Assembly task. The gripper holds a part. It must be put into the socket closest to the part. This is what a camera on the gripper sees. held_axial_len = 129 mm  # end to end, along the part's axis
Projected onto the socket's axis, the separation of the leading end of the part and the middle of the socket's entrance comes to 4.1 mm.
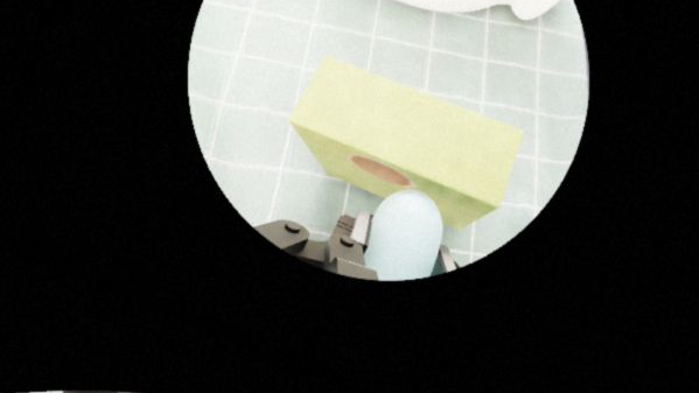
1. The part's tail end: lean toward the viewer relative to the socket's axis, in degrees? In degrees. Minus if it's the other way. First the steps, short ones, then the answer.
If it were straight, the part would be seen about 79° from end-on
It's seen about 75° from end-on
Its tail end leans 79 - 75 = 4° toward the viewer, so its leading end points away from the viewer
Answer: 4
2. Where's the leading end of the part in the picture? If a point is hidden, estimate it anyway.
(419,192)
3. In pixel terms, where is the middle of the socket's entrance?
(380,171)
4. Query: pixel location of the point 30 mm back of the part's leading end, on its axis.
(396,257)
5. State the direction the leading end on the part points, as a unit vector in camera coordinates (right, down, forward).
[0.34, -0.85, 0.40]
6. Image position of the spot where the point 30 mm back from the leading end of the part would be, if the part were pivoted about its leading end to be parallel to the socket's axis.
(393,256)
